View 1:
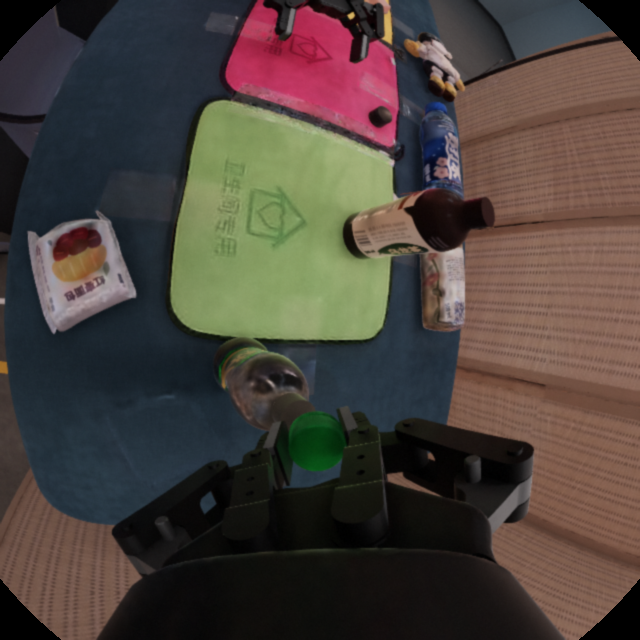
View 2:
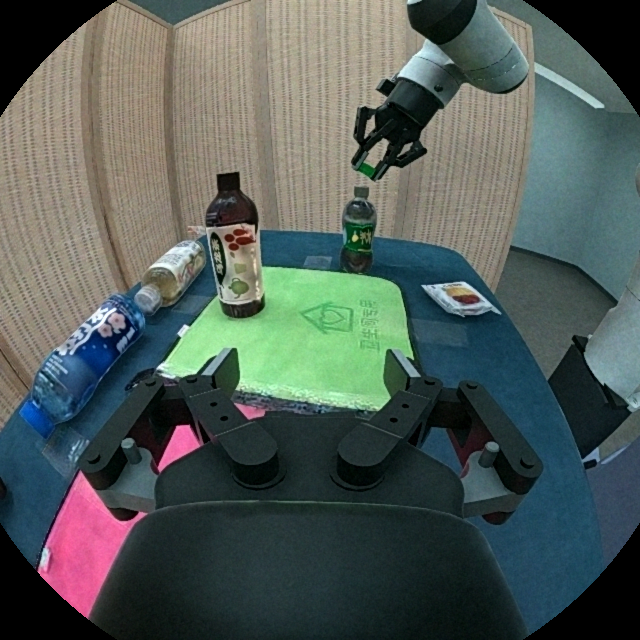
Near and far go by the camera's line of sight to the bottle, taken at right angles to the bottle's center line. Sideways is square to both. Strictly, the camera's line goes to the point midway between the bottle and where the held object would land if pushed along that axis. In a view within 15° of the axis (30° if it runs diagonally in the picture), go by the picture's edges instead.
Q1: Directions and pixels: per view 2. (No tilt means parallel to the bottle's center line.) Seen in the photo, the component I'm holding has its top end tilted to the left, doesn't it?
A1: No
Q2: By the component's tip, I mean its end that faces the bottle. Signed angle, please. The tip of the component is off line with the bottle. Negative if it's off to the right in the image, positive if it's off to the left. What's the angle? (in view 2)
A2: 26°
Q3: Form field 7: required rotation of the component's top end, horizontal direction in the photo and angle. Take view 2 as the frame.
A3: Left, 26°
